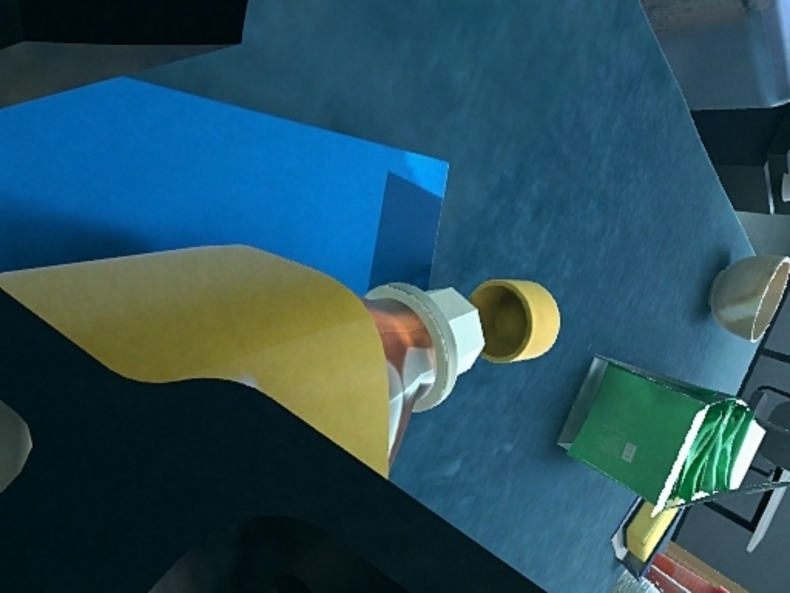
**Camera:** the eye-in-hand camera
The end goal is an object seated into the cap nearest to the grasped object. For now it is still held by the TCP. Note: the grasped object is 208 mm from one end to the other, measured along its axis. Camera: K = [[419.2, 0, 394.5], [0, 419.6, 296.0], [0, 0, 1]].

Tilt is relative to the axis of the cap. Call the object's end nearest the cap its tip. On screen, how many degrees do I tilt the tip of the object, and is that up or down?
13°, down
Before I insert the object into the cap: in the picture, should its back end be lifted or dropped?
Lifted
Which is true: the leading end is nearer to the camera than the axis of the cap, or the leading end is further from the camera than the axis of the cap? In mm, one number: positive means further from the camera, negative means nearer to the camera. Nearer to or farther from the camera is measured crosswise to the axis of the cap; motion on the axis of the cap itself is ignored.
-11.7
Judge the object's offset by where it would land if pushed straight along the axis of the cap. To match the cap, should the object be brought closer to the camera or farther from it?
Farther
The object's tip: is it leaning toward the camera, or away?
away
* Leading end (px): (447,328)
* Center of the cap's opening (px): (495,321)
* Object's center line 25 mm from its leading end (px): (383,356)
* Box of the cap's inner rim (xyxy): [467, 284, 527, 357]
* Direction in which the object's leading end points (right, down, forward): [0.71, -0.22, 0.67]
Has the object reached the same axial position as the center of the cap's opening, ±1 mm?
No
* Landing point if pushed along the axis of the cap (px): (524,323)
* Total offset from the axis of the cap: 11.8 mm
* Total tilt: 13°
